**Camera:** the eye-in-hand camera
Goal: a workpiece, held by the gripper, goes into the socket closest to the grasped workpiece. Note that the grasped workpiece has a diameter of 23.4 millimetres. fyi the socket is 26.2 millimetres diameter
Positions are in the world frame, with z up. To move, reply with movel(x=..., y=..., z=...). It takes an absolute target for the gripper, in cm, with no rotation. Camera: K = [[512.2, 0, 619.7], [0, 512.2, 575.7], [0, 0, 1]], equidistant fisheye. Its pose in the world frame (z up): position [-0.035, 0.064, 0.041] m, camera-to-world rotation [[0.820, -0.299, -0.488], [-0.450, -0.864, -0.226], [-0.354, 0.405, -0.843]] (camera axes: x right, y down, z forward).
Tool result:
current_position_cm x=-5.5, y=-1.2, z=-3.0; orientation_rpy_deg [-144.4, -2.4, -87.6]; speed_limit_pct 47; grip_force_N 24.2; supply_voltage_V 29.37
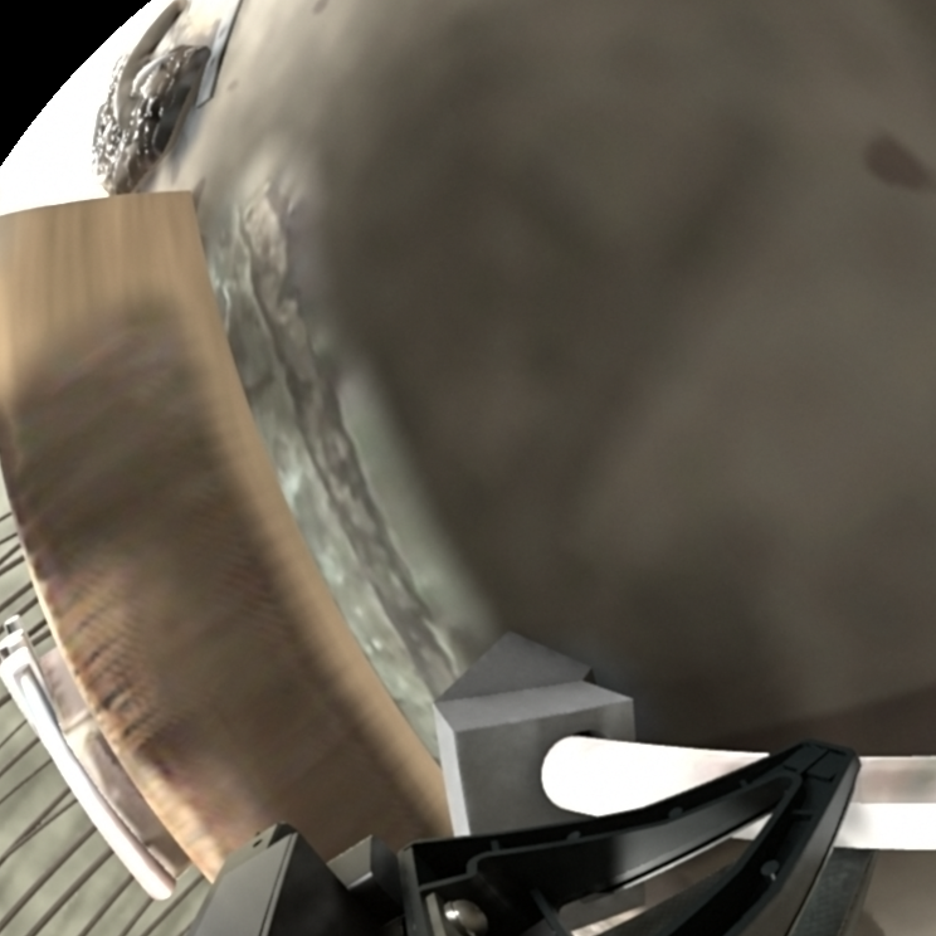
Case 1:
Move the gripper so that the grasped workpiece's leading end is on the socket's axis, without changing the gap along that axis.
movel(x=-5.2, y=-1.5, z=-3.4)

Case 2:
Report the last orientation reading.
[-144.4, -2.4, -87.6]
